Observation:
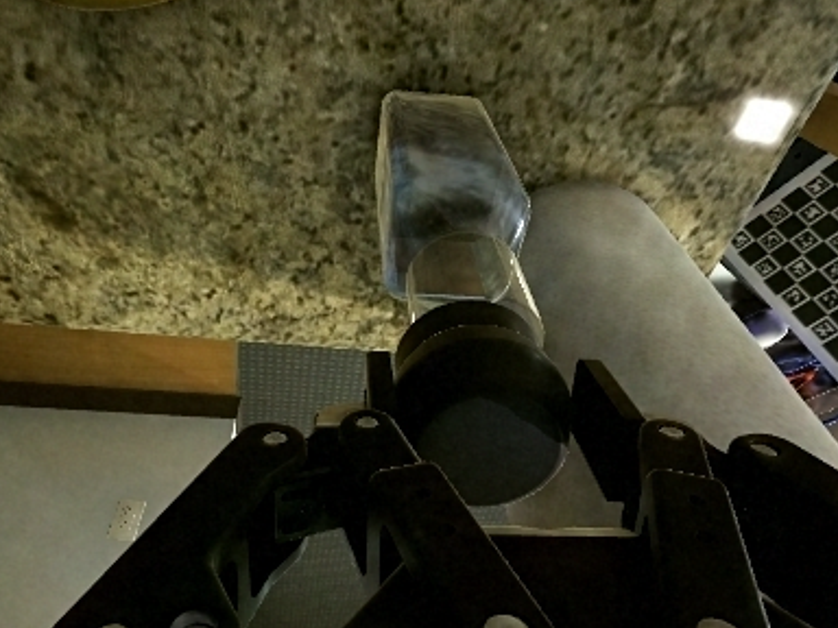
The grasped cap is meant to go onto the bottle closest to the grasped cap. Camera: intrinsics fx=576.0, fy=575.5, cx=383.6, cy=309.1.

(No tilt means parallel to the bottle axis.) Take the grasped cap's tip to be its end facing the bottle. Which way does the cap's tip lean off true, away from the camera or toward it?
Away
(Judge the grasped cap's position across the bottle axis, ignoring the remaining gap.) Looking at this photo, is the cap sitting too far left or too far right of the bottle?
It's sitting too far left.
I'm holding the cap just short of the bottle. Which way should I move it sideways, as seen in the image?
Right.
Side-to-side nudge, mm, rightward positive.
5.4 mm
